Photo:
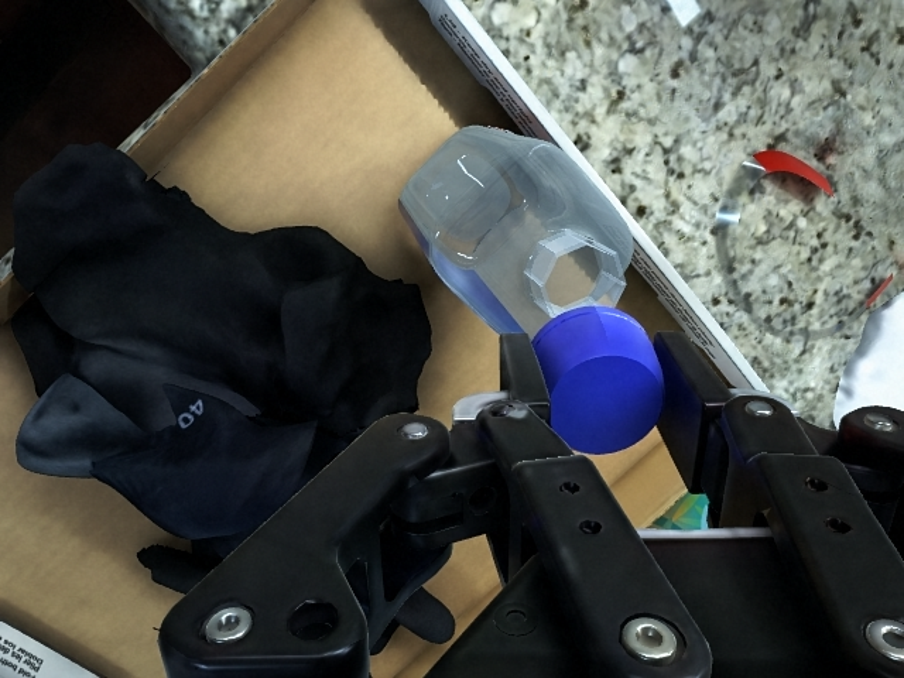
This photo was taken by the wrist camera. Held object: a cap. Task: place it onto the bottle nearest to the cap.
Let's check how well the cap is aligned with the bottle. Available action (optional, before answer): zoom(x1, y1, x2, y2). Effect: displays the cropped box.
zoom(410, 220, 710, 520)
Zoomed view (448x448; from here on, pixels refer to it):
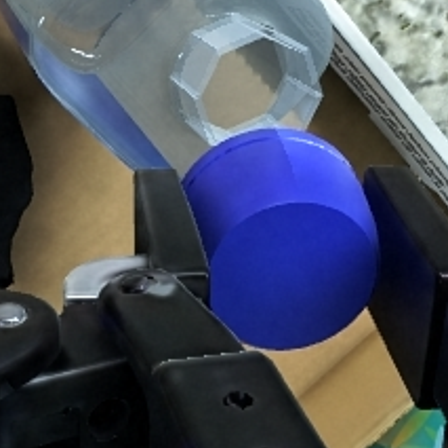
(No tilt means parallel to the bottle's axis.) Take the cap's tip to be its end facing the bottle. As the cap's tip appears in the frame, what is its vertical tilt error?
Tip tilted up
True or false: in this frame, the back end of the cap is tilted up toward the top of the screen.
False
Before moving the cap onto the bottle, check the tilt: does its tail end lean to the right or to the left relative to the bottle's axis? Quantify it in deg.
left, 9°
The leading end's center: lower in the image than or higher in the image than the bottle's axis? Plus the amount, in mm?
lower, 12 mm
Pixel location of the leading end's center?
[264, 213]
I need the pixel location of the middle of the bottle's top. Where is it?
[259, 96]
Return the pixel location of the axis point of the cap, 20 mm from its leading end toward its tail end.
[289, 273]
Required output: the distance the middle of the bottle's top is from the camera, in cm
20.4 cm
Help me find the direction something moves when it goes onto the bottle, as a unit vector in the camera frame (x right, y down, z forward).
[-0.17, -0.32, 0.93]
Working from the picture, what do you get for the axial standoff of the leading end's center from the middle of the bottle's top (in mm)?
31 mm
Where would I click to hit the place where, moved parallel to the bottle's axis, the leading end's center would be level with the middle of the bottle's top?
[208, 158]
